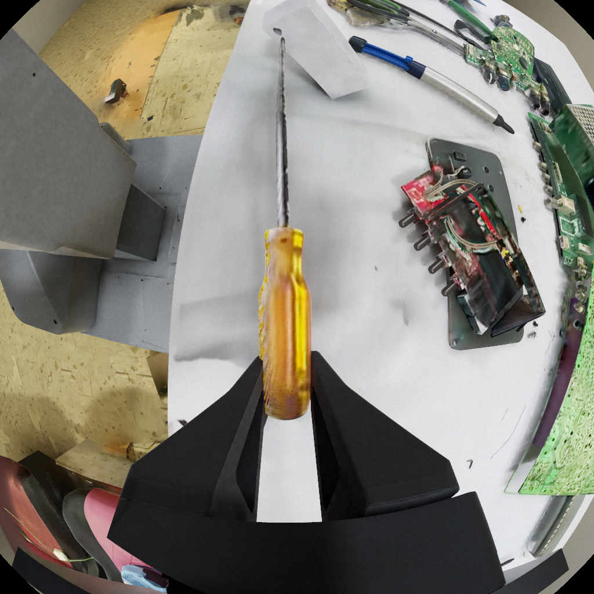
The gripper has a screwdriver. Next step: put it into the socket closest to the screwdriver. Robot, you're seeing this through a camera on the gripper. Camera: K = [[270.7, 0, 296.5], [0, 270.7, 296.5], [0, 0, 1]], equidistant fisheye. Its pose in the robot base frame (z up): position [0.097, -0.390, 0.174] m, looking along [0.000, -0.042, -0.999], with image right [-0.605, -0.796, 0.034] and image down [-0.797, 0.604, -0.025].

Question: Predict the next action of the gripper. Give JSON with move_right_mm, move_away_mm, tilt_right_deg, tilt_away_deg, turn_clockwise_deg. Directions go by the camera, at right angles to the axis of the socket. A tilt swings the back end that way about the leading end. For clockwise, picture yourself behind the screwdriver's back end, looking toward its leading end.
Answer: {"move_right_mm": -3.3, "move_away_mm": 0.3, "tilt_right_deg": -1, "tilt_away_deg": -3, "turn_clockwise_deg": 0}
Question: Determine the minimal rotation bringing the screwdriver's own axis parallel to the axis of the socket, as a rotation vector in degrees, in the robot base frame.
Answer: [2, 2, -1]
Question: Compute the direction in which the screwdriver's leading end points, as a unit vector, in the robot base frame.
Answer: [0.80, -0.59, 0.05]
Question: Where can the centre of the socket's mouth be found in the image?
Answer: (278, 31)
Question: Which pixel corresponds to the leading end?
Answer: (282, 37)
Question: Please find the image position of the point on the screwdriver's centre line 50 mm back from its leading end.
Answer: (281, 91)
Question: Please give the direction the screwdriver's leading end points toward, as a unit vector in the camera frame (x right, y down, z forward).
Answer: [-0.01, -1.00, -0.03]
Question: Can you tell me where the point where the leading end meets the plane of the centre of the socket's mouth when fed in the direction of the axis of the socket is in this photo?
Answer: (283, 31)
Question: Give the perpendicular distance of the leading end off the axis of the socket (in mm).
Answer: 3 mm
